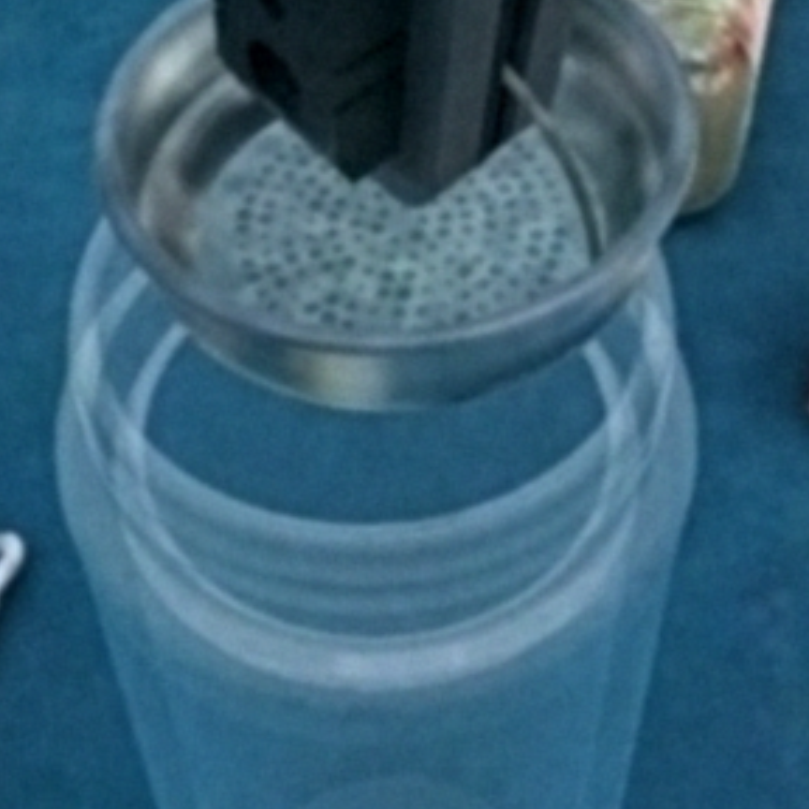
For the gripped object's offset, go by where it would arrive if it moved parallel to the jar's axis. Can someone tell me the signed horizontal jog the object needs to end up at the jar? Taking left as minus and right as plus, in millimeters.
-3.0 mm

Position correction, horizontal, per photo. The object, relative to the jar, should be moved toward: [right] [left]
Left

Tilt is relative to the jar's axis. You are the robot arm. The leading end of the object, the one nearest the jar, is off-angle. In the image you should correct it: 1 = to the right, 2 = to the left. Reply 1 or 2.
2

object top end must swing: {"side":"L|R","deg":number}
{"side":"R","deg":2}

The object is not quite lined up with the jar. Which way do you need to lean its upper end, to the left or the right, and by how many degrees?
To the right, 2°
